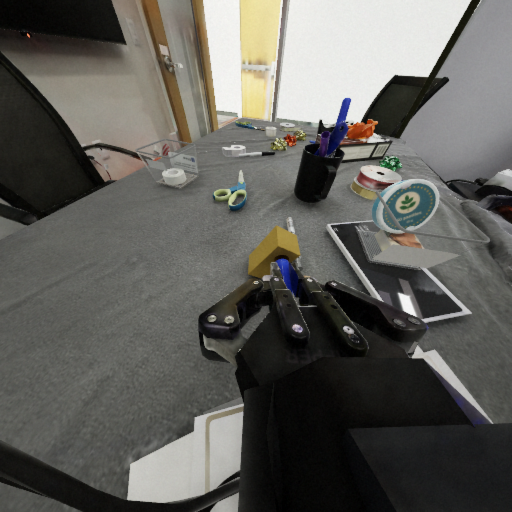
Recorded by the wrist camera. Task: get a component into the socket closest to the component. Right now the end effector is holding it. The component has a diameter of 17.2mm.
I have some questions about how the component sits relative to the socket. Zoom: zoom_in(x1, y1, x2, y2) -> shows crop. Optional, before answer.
zoom_in(230, 210, 330, 310)
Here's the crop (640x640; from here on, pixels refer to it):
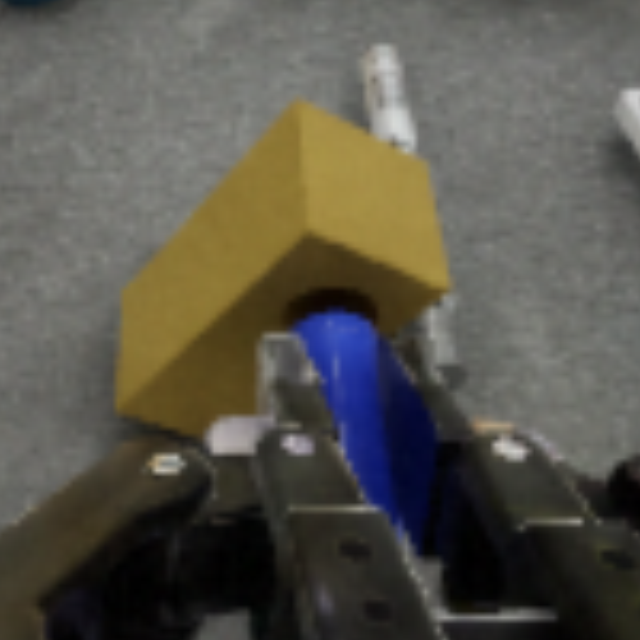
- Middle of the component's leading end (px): (330, 336)
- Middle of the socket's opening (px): (329, 317)
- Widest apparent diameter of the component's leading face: 90 px
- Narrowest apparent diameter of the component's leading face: 52 px
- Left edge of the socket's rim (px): (280, 322)
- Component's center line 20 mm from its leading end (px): (341, 426)
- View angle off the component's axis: 54.1°
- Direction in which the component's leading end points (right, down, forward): [0.01, -0.78, 0.63]
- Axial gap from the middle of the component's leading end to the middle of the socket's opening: 6 mm
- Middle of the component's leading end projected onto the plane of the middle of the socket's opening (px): (328, 312)
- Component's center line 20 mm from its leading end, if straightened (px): (339, 426)

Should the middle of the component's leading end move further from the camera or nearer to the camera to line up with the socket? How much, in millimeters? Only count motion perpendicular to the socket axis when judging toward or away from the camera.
Further, 2 mm

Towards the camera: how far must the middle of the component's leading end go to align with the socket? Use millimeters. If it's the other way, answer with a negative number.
-2

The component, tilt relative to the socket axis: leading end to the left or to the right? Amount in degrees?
Left, 0.8°

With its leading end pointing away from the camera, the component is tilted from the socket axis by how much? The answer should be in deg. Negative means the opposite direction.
0.7

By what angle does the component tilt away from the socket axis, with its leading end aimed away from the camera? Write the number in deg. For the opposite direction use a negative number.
0.7
